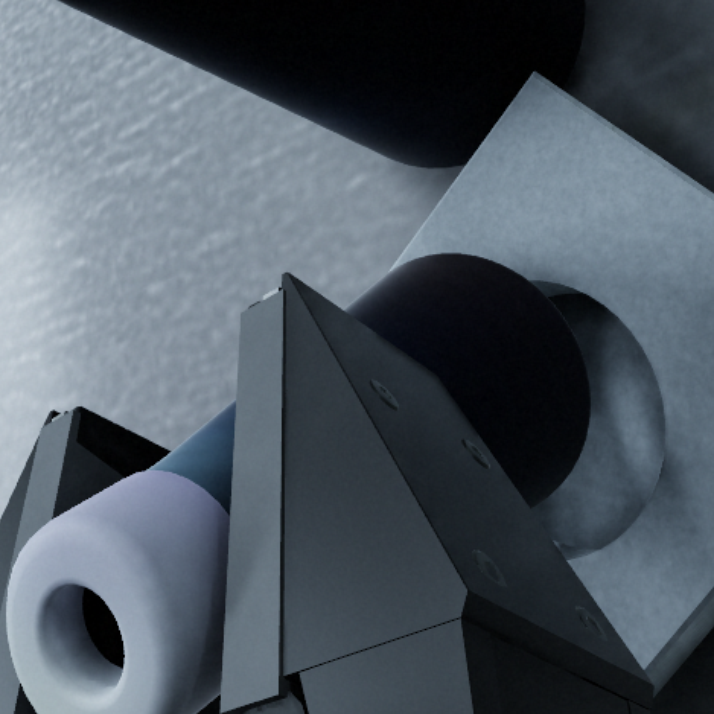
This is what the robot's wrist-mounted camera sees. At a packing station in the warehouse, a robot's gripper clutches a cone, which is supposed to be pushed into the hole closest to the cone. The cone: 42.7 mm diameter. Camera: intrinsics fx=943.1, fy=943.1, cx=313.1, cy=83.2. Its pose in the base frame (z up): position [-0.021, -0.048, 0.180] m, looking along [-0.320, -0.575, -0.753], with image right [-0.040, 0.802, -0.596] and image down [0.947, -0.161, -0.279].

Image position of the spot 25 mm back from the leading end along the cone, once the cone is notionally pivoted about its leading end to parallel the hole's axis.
[384, 372]
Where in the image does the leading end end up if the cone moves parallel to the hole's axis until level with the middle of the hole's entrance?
[484, 381]
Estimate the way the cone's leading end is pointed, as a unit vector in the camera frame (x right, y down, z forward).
[0.50, 0.03, 0.87]
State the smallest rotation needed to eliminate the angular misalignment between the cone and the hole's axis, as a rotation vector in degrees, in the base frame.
[6, -16, 0]
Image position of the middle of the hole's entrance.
[531, 414]
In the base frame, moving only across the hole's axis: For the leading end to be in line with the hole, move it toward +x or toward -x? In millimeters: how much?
5 mm +x
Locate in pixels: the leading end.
[465, 379]
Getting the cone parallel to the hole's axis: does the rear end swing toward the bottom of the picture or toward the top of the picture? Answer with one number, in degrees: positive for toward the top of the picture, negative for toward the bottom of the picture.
15.6
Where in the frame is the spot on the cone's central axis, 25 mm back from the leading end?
[403, 421]
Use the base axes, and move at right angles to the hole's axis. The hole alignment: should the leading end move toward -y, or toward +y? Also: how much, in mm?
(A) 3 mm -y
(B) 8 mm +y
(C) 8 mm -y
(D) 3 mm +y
B
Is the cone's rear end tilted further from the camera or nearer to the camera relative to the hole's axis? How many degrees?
6.7° nearer
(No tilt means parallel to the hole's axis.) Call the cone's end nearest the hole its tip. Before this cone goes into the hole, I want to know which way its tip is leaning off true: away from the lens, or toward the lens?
Away from the lens
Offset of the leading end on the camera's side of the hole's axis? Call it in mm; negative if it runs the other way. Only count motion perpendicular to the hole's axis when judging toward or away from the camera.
-9
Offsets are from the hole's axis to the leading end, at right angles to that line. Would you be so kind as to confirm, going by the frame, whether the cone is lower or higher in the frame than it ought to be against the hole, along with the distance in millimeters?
Higher, 5 mm
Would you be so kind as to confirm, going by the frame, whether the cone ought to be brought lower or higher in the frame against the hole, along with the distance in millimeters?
Lower, 5 mm
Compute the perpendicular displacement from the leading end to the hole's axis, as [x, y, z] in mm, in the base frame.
[5.1, 8.5, 0.0]
